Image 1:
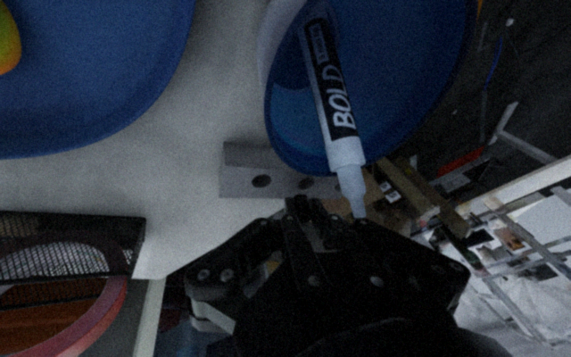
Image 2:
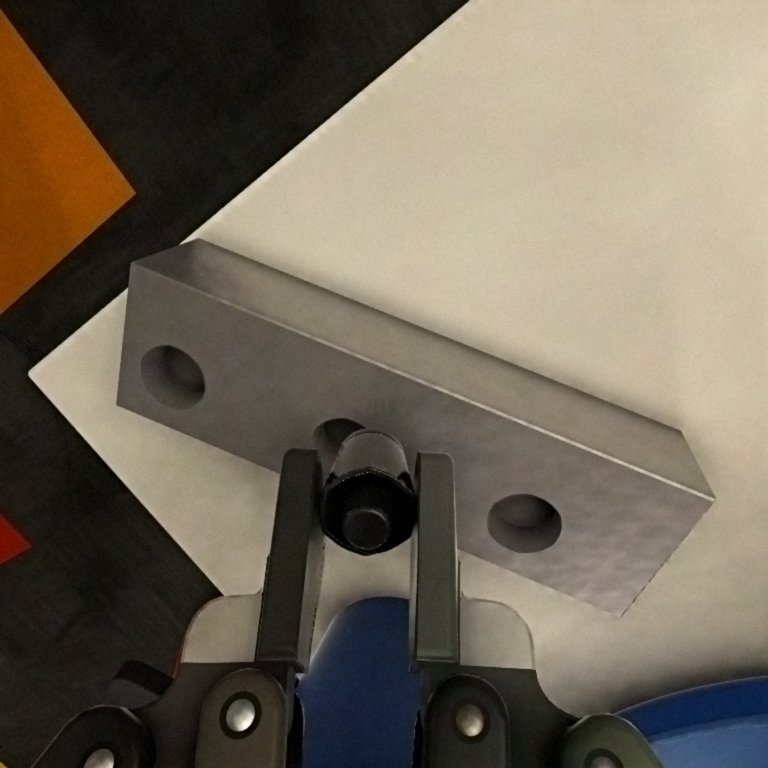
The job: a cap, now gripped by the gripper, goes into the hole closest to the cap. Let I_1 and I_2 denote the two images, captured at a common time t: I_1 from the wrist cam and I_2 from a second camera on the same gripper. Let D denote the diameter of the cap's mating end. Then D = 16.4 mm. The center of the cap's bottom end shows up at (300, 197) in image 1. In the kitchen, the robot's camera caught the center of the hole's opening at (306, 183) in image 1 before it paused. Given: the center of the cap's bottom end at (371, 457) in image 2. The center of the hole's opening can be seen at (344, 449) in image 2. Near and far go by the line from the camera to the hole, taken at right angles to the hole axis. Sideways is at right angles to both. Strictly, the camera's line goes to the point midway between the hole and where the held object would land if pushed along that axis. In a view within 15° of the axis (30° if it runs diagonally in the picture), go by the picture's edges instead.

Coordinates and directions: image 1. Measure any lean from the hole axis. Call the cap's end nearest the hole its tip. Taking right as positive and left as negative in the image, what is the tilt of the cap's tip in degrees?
13.4°

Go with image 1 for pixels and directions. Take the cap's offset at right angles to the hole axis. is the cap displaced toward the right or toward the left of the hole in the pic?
toward the left

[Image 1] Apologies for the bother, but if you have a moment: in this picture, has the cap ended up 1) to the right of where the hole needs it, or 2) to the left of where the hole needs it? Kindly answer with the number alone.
2

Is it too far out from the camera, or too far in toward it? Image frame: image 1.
Too far out from the camera, 2.4 mm.
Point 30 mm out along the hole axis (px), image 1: (317, 208)
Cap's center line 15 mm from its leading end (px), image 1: (301, 211)
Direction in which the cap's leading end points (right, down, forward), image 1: [-0.04, -0.81, 0.59]
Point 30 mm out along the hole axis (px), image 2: (303, 527)
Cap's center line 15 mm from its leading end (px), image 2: (369, 492)
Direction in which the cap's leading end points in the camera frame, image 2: [0.01, -0.33, 0.94]
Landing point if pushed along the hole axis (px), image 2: (382, 433)
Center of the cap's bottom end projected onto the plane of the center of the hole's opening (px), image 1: (296, 189)

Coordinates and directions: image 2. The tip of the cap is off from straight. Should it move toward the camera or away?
toward

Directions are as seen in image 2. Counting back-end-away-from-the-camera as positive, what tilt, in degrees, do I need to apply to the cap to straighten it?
10.4 degrees

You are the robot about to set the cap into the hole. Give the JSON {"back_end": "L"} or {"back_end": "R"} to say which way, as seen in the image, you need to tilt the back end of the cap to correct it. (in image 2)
{"back_end": "L"}

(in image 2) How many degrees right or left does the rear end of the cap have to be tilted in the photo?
8.7° left.
